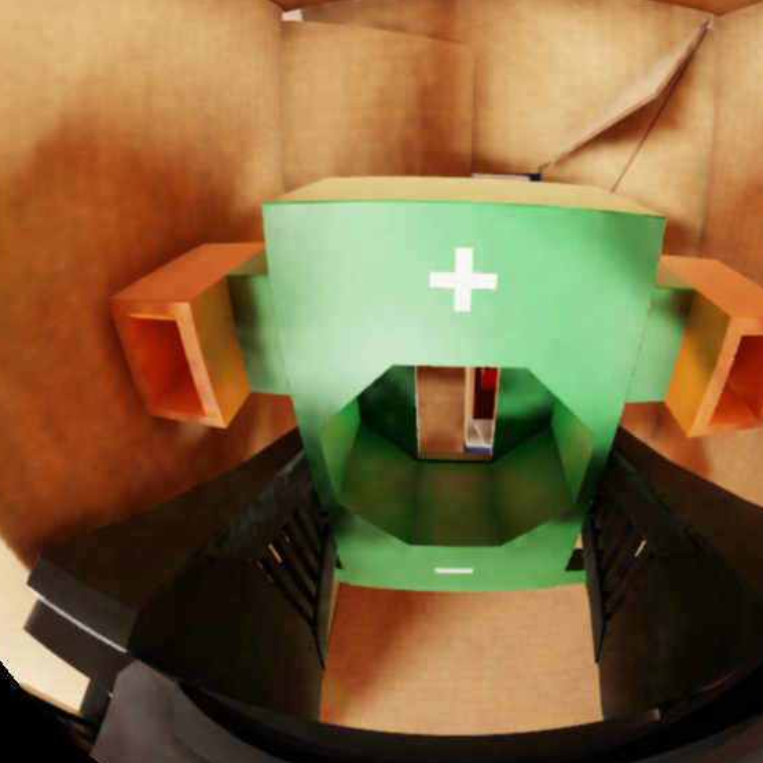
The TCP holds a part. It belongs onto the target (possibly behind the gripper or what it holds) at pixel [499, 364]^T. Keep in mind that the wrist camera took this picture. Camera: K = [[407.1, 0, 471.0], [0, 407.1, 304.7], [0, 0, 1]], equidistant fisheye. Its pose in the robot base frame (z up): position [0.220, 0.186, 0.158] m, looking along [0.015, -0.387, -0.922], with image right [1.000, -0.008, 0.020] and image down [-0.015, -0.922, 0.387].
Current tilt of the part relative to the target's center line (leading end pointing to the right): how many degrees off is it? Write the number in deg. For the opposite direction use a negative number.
0

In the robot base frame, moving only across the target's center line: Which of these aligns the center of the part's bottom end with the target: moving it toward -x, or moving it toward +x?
+x

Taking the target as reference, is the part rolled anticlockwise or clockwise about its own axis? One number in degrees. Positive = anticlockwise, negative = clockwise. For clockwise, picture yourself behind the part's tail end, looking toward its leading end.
-1

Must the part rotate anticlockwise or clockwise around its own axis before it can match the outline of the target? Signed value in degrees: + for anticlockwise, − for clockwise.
1

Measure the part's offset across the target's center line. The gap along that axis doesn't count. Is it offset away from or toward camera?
Toward

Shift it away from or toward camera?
Away

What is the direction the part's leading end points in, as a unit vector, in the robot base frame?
[-0.01, 0.01, -1.00]

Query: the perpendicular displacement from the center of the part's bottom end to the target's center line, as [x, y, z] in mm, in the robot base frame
[12.0, -3.8, 0.0]

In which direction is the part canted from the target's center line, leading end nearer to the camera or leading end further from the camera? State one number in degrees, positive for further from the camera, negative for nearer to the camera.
-1
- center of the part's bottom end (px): [456, 382]
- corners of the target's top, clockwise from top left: [475, 295], [532, 297], [518, 420], [470, 420]
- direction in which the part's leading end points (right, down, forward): [-0.03, -0.40, 0.92]
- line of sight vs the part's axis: 34°
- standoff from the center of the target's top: 14.8 mm
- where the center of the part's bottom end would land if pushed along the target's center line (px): [457, 353]
